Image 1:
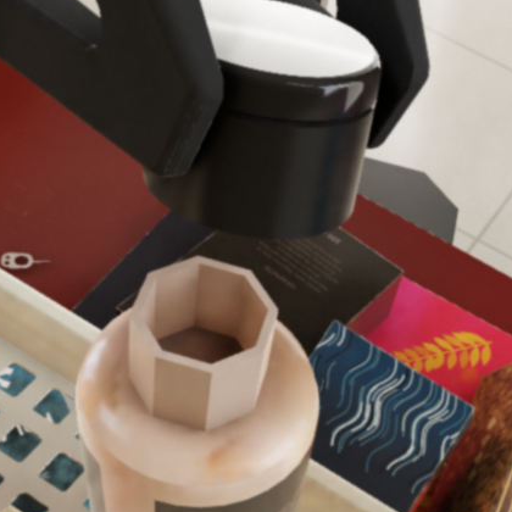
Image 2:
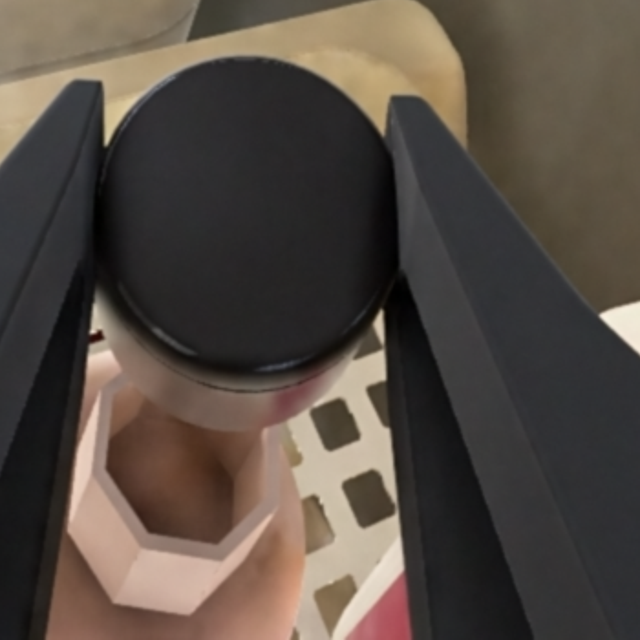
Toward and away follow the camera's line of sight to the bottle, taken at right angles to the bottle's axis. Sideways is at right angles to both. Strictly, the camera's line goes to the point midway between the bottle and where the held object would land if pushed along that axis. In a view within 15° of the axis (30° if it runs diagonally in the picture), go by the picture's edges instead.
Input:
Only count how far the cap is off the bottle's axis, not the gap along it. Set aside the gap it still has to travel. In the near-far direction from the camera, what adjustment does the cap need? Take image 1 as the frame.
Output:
Move it farther from the camera.
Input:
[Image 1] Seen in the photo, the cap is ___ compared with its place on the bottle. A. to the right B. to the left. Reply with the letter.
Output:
A
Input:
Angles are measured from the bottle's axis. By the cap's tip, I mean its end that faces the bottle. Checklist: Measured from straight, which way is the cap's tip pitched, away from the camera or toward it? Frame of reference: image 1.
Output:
The tip is pitched 17° toward the camera.
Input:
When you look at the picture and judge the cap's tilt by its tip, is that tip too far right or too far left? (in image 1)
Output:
The tip is too far left.
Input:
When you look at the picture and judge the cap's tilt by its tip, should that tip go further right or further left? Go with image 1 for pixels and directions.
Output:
The tip should go further right.
